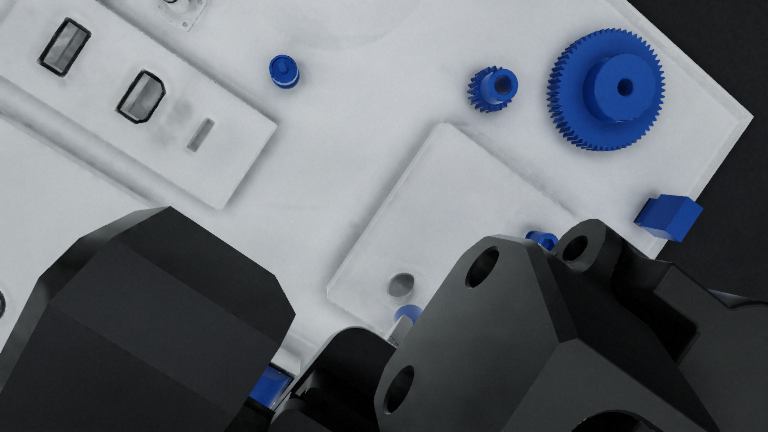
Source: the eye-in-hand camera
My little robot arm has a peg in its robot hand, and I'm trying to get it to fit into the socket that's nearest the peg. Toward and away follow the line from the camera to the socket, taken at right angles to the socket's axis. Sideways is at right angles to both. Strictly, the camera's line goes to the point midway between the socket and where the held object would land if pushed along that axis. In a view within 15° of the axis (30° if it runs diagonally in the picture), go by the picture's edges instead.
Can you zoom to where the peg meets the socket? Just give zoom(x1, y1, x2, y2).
zoom(360, 260, 470, 370)
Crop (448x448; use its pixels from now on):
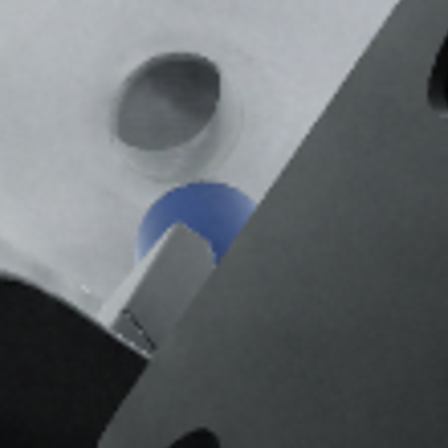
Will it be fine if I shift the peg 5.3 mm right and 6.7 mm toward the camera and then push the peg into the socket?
No. Swing the peg's tail end 6 deg right, pivoting on its leading end. Then make that move, and push it straight in.
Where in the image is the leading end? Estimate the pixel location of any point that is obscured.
[203, 245]
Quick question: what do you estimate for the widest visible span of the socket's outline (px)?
136 px
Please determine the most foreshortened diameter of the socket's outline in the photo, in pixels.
128 px
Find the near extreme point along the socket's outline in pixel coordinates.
[143, 62]
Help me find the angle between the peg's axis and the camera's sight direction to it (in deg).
23 deg
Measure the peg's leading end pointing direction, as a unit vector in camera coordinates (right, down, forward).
[-0.05, -0.16, 0.99]
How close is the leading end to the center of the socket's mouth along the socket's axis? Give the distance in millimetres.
21.2 mm
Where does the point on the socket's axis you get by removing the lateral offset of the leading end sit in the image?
[213, 172]
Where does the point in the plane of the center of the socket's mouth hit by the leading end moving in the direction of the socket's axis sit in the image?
[168, 184]
